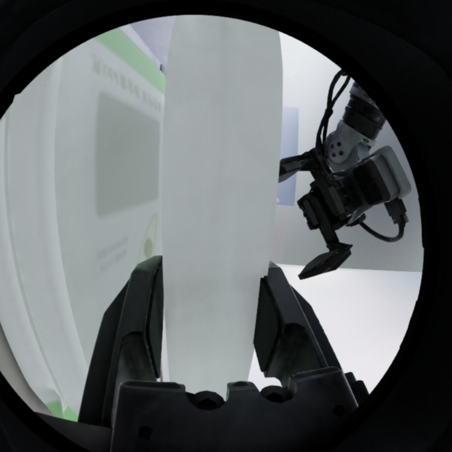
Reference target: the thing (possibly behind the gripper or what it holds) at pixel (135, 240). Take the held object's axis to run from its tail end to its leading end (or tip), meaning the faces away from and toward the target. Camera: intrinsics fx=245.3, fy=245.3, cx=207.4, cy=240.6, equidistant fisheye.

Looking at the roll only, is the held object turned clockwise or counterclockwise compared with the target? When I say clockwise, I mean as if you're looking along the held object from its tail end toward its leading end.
Counterclockwise
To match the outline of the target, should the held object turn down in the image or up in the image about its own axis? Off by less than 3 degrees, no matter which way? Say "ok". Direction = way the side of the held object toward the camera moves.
ok
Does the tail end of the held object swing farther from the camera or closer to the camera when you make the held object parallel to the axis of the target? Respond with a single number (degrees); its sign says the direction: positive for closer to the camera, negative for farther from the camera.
13
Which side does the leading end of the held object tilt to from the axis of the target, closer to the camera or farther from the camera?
Closer
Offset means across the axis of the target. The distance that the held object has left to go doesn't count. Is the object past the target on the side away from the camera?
No
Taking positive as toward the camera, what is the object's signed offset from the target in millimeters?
+3 mm
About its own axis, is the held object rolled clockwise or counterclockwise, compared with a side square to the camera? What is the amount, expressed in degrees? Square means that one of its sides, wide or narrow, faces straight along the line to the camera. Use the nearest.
19 degrees counterclockwise
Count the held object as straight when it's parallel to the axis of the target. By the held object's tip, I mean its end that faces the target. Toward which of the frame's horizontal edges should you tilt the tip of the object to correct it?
Toward the top edge
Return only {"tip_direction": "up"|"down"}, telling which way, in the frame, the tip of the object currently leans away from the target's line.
{"tip_direction": "down"}
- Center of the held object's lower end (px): (173, 244)
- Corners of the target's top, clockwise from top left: (65, 46), (170, 114), (170, 311), (109, 421)
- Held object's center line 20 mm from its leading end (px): (207, 244)
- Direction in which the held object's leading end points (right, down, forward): [-1.00, -0.01, -0.09]
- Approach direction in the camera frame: [-0.99, -0.07, 0.13]
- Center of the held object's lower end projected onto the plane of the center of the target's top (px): (133, 240)
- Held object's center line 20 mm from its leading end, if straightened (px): (207, 246)
